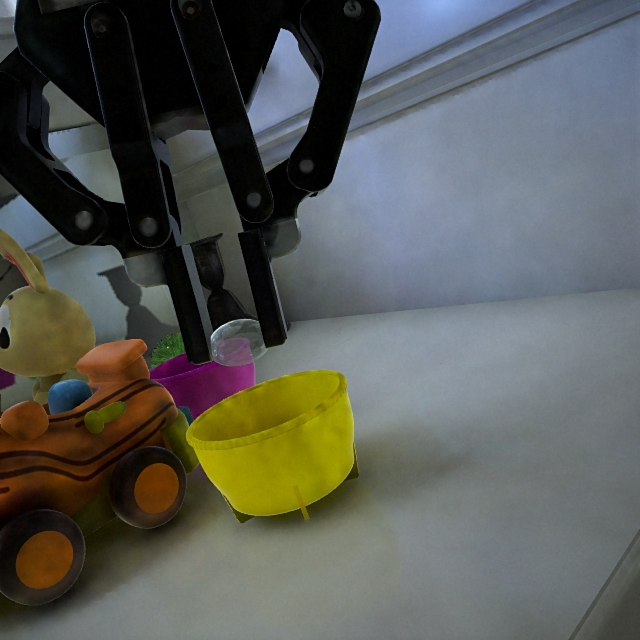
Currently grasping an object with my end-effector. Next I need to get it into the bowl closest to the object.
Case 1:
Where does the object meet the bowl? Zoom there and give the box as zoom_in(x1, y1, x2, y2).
zoom_in(90, 250, 380, 540)
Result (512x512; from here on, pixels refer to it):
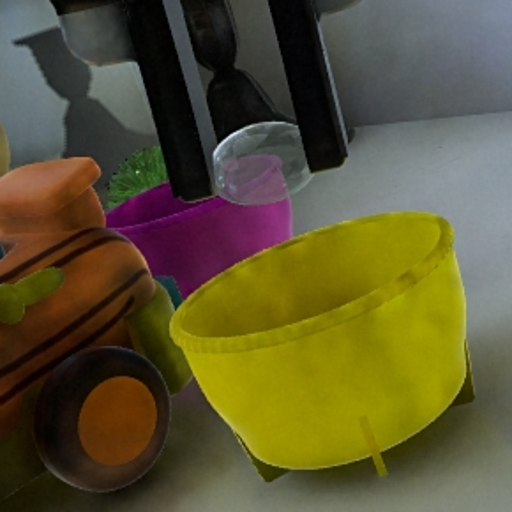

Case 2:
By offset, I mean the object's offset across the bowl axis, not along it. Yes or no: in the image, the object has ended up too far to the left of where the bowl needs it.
Yes

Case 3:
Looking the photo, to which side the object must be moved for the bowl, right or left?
Right

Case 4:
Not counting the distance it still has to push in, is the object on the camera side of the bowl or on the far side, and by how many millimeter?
On the camera side, 7.4 mm.

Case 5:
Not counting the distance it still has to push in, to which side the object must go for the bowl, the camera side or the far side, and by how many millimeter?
To the far side, 7.4 mm.

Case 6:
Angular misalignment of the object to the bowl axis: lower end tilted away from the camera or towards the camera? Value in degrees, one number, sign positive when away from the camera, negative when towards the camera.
26

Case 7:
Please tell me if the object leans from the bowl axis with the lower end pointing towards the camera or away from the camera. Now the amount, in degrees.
away, 26°

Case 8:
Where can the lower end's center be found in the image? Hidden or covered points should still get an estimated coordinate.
[267, 172]

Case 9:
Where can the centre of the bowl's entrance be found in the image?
[310, 270]

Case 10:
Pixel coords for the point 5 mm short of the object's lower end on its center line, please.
[260, 152]

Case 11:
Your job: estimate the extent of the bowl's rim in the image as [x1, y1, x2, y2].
[180, 214, 438, 336]

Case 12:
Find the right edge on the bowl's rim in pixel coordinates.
[436, 222]

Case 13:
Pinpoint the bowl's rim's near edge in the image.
[325, 311]

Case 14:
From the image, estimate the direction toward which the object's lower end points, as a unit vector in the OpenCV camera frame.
[0.18, 0.78, 0.60]

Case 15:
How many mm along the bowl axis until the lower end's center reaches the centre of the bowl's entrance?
23.0 mm

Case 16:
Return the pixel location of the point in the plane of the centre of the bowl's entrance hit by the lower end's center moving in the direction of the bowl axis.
[307, 283]
